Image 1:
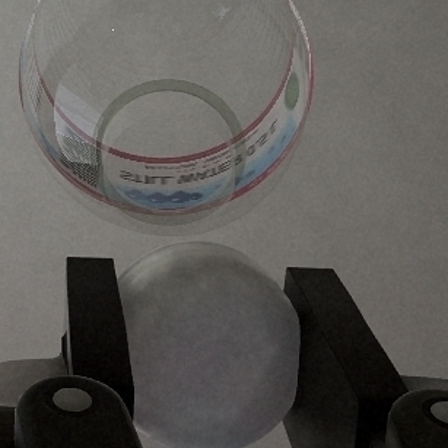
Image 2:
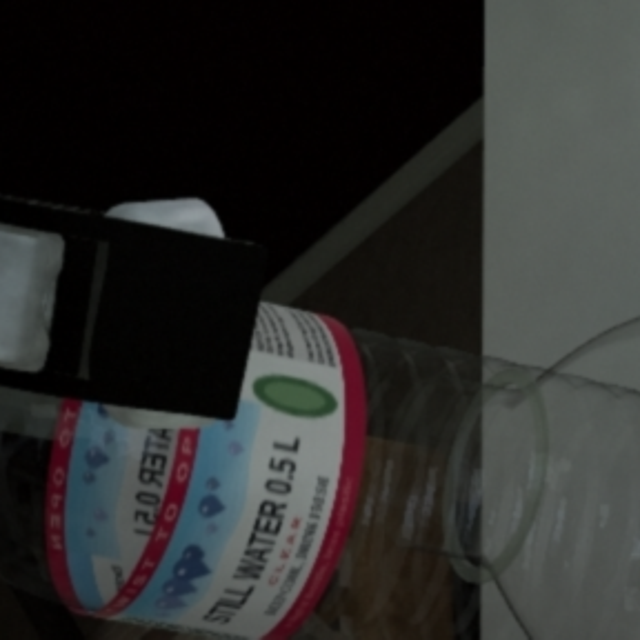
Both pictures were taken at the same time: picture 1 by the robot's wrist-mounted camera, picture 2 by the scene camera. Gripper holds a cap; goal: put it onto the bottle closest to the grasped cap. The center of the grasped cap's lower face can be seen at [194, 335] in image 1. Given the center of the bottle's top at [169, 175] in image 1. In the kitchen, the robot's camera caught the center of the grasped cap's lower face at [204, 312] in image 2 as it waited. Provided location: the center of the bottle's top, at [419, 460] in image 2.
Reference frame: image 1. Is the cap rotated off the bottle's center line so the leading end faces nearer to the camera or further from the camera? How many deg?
further, 14°
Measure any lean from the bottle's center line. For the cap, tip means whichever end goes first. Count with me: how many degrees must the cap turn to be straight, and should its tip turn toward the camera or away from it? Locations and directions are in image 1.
14 degrees, toward the camera.
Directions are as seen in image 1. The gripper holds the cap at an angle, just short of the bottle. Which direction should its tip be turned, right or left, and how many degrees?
Right, 6 degrees
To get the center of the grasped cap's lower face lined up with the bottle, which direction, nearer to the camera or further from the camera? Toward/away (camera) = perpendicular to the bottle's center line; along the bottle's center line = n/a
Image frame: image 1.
nearer
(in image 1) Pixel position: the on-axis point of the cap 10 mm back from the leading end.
[204, 355]
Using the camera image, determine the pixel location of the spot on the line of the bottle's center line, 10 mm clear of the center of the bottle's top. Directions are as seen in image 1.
[170, 198]
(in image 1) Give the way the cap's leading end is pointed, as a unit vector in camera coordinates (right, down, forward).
[0.02, -0.02, 1.00]
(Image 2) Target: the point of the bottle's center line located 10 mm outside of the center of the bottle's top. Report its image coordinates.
[348, 445]
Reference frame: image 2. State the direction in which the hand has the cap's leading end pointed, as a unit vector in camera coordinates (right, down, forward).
[0.93, -0.04, 0.38]
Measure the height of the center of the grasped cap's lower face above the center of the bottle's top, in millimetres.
31.3 mm
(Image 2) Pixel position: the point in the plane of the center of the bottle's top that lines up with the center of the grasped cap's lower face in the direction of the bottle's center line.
[429, 361]
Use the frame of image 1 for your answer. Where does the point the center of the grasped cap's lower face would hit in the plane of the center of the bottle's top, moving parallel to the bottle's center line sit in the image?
[187, 244]
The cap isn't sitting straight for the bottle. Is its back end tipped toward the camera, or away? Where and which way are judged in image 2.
Away
